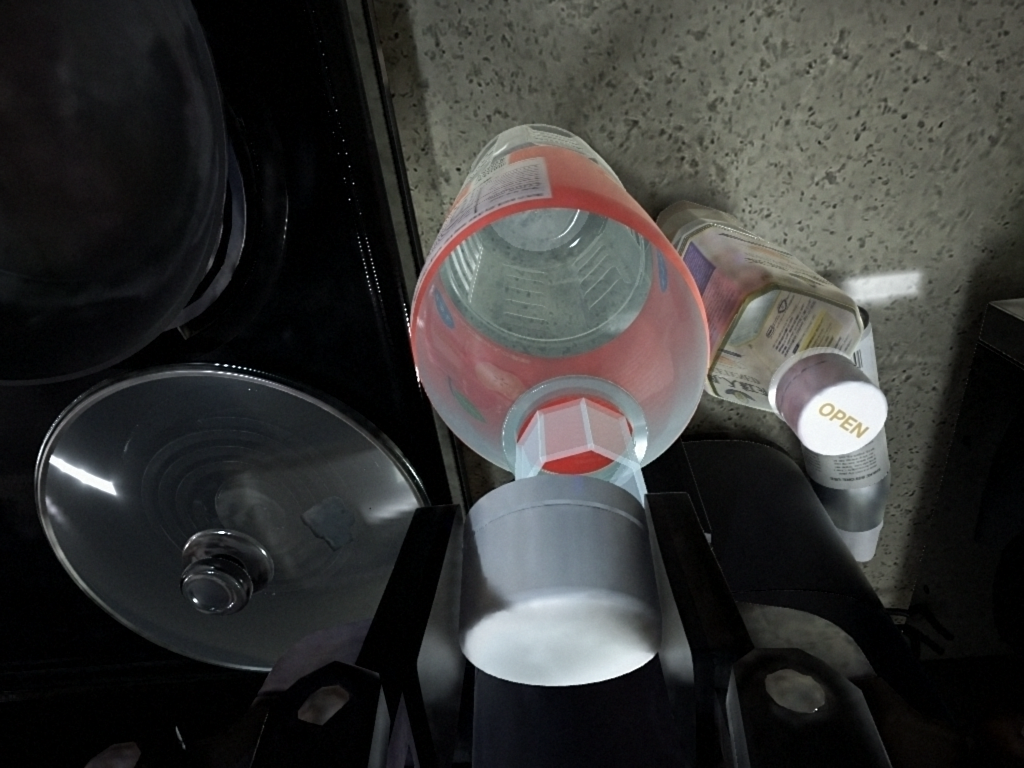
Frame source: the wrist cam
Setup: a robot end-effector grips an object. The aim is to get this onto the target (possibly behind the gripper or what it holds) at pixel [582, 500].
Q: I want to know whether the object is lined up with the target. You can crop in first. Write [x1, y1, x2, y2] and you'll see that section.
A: [440, 398, 810, 768]
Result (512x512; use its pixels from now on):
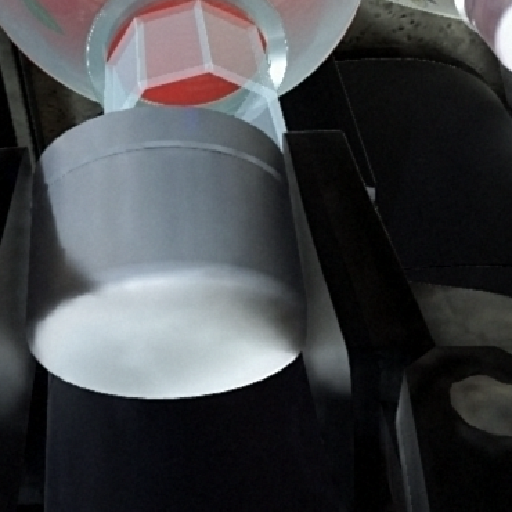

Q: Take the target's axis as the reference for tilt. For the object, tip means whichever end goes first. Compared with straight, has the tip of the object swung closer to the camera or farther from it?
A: closer

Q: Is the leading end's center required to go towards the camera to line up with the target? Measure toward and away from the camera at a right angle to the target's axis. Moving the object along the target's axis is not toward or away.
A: no

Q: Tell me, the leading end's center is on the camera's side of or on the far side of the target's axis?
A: camera's side
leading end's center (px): [159, 182]
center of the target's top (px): [197, 141]
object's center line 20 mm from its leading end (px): [171, 344]
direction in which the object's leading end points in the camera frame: [-0.01, -0.68, 0.74]
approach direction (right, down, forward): [0.01, -0.47, 0.88]

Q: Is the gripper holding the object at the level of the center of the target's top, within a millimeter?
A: no
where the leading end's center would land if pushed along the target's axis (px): [154, 121]
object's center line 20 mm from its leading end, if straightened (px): [168, 315]
